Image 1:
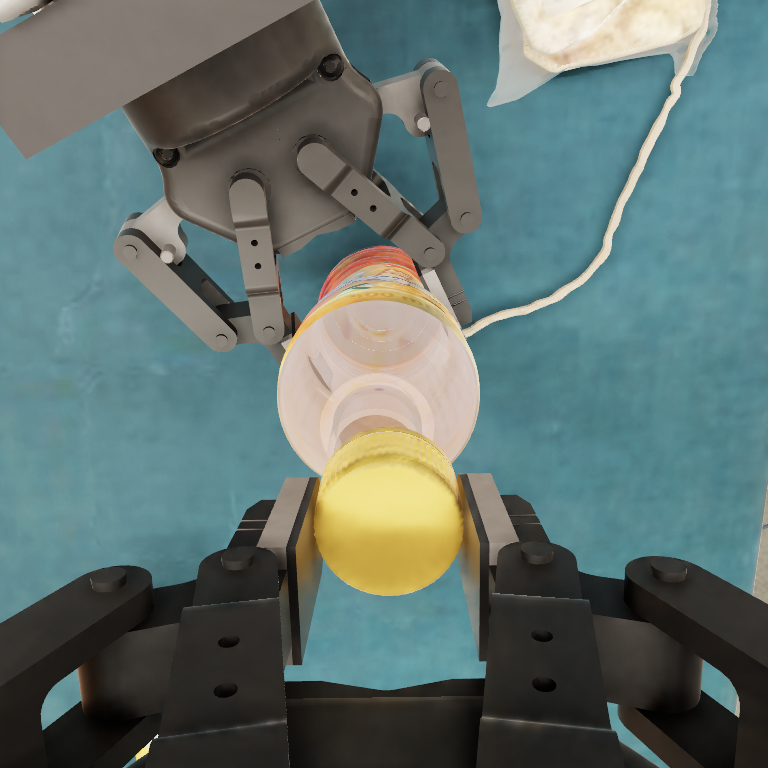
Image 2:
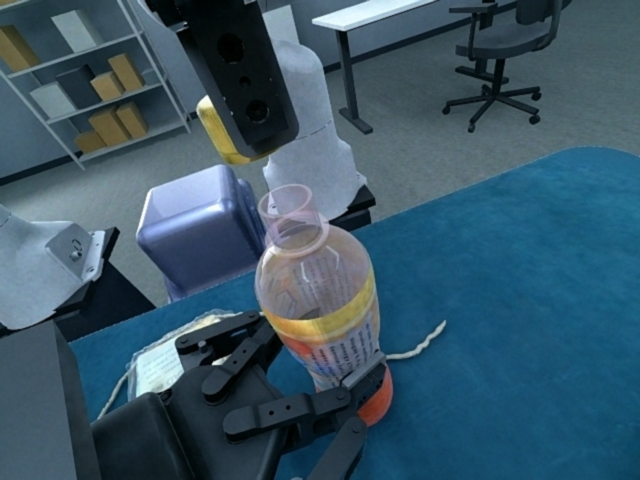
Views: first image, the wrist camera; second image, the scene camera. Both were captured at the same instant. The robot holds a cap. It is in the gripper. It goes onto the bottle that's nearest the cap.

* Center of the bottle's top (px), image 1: (376,455)
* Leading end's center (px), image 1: (388,492)
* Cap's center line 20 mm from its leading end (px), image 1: (389,529)
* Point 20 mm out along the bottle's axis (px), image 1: (373,487)
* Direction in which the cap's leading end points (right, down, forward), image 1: [0.00, -0.21, 0.98]
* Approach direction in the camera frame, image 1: [0.01, -0.28, 0.96]
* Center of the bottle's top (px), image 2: (284,199)
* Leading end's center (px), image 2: (258,142)
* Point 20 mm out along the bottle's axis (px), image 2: (269,159)
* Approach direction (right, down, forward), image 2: [0.22, 0.71, 0.66]
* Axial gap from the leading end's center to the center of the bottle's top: 26.7 mm
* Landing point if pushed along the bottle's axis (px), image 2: (279,197)
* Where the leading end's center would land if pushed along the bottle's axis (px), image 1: (389,448)
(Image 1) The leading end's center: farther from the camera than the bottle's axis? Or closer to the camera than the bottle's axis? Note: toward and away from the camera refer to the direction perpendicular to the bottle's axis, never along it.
Closer
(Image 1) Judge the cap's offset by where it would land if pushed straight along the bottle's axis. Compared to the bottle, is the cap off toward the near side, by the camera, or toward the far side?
Toward the near side, 1.9 mm.
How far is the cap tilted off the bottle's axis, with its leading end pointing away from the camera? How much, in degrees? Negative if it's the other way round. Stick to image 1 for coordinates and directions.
4.0
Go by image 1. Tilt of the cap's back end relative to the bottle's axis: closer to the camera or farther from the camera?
Closer
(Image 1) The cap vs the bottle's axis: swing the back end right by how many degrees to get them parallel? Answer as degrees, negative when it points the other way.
-0.5
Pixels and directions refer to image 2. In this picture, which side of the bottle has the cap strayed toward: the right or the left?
It has strayed toward the left.
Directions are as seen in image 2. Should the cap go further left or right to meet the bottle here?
right
